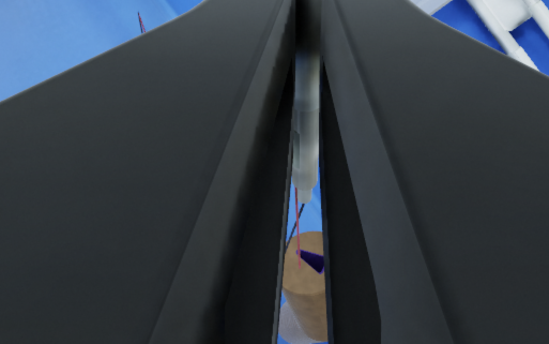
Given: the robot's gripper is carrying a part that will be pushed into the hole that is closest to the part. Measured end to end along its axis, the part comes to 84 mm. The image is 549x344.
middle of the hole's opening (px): (309, 261)
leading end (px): (290, 264)
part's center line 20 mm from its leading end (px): (290, 208)
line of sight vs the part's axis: 30°
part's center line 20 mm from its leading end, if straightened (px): (265, 205)
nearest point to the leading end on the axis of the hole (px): (299, 235)
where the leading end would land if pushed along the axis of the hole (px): (301, 289)
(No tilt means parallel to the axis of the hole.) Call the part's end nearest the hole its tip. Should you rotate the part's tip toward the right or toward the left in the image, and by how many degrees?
Toward the right, 11°
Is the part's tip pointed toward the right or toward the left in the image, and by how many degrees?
Toward the left, 11°
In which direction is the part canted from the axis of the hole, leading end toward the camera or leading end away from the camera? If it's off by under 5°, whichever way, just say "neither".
away
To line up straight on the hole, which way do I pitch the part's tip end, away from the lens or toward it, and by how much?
Toward the lens, 7°
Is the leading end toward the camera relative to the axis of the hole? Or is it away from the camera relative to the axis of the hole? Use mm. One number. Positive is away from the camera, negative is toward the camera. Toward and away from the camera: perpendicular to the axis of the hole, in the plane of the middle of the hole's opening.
-5.8
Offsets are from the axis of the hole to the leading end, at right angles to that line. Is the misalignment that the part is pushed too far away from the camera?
No
